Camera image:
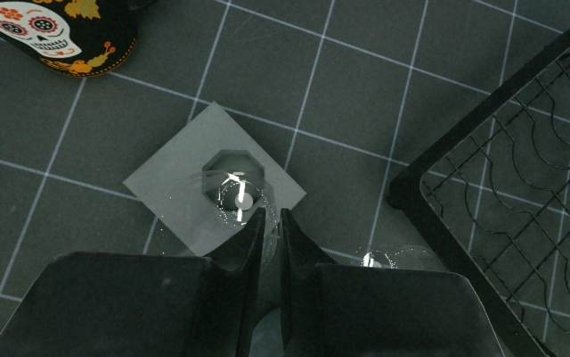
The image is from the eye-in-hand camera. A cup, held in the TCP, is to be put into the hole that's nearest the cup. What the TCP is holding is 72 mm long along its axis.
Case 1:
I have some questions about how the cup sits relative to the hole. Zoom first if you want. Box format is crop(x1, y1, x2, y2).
crop(160, 110, 360, 310)
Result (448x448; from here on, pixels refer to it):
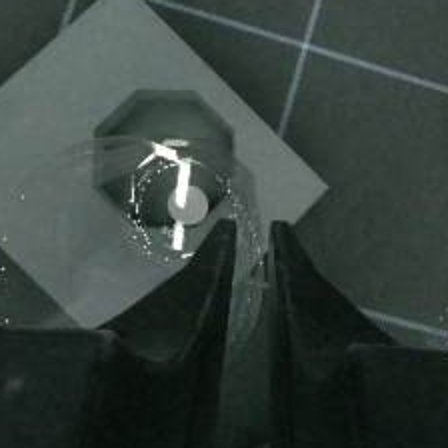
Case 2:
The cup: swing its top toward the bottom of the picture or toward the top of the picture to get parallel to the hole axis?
Up
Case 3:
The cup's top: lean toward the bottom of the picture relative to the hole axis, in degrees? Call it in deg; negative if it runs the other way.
+15
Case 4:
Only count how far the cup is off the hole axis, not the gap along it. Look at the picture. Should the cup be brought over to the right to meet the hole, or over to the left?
left
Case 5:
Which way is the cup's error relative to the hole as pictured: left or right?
Right
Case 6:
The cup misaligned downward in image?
Yes
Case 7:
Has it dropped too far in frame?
Yes
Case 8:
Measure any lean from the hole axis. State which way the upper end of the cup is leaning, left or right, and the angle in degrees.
Left, 11 degrees
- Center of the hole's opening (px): [165, 158]
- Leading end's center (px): [192, 200]
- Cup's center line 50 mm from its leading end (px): [151, 245]
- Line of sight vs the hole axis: 6 deg
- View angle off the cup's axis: 18 deg
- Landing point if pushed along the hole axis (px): [193, 201]
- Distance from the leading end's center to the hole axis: 18.8 mm
